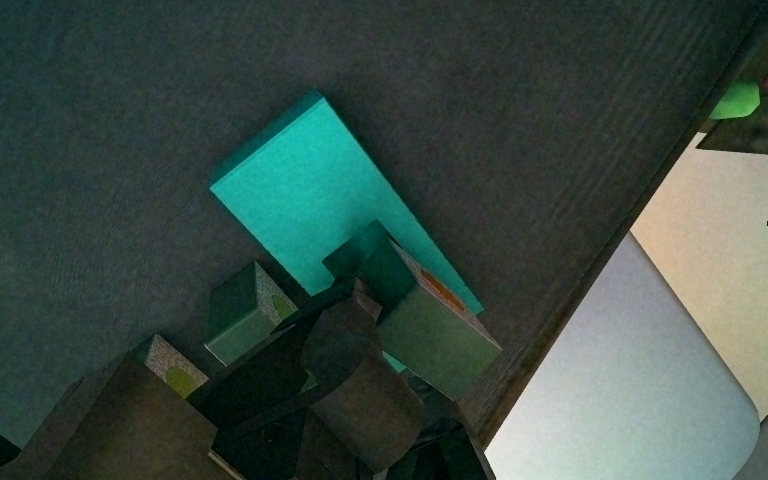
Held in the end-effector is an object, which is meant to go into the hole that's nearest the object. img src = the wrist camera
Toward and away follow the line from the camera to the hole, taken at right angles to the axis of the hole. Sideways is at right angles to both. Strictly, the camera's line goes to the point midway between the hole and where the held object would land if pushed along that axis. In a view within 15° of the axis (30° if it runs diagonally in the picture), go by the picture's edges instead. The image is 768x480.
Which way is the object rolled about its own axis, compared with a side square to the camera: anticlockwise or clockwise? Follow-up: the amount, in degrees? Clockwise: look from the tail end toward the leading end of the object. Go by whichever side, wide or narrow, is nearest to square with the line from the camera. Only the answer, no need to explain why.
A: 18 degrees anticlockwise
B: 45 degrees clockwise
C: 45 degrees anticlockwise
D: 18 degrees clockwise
A
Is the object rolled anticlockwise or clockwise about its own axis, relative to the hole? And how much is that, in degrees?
Anticlockwise, 11 degrees
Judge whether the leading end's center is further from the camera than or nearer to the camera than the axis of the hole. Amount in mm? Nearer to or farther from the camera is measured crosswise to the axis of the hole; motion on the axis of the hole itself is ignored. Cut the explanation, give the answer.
Further, 5.3 mm
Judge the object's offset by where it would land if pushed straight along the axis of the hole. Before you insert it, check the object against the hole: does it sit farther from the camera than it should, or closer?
Farther
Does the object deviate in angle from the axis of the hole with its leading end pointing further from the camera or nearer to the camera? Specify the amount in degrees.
Further, 1 degree
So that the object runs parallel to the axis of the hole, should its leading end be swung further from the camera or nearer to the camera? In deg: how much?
Nearer, 1 degree
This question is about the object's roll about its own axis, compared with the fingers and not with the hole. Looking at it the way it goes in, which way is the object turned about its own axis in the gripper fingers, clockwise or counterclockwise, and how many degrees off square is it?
13° counterclockwise
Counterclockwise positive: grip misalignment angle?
+13°
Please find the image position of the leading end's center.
(404, 289)
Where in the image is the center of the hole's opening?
(382, 280)
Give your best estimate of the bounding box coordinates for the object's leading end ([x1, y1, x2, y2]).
[344, 235, 459, 339]
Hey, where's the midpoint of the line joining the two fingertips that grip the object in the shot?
(387, 324)
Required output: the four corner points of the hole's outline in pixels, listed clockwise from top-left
(319, 261), (377, 217), (440, 296), (387, 337)
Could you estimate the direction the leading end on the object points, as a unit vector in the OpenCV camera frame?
[-0.23, -0.34, 0.91]
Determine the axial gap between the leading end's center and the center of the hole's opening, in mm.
3.6 mm
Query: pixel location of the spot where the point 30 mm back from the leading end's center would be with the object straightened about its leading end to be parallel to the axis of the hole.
(430, 335)
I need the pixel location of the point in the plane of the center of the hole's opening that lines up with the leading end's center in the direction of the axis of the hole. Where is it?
(401, 285)
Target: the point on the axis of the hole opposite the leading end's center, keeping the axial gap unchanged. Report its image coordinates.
(385, 284)
